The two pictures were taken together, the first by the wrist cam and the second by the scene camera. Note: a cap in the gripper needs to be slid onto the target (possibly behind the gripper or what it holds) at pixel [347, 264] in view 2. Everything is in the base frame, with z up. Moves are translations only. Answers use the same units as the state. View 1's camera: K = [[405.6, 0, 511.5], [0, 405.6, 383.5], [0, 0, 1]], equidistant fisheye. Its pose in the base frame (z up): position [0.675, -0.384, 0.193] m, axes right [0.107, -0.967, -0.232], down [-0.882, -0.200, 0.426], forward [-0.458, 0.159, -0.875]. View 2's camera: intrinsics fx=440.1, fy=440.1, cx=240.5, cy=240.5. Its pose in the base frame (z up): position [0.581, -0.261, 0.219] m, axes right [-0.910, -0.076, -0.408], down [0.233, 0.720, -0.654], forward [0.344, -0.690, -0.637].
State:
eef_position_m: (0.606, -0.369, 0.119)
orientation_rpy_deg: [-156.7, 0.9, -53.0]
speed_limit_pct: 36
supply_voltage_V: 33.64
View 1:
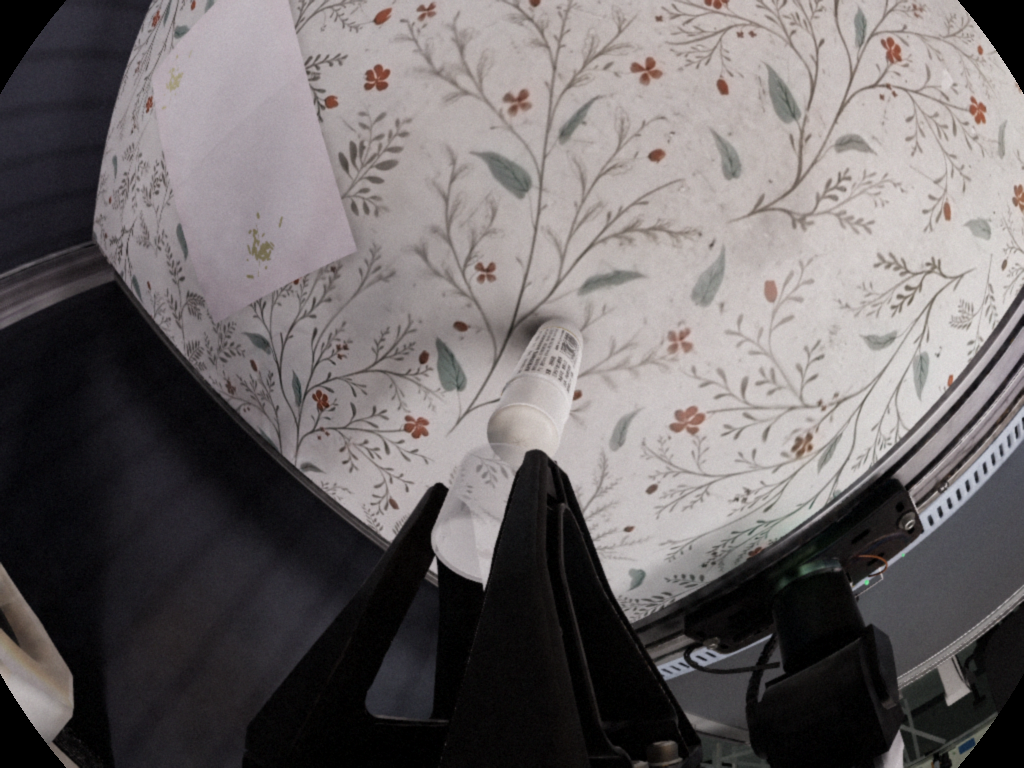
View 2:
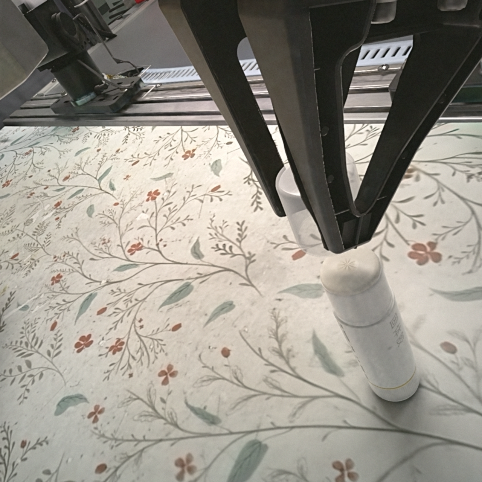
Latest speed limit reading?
36%
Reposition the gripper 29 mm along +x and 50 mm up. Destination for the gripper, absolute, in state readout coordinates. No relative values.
(0.635, -0.369, 0.169)
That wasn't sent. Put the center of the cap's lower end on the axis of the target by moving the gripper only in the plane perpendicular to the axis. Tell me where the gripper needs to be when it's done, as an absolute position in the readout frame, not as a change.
(0.606, -0.369, 0.119)
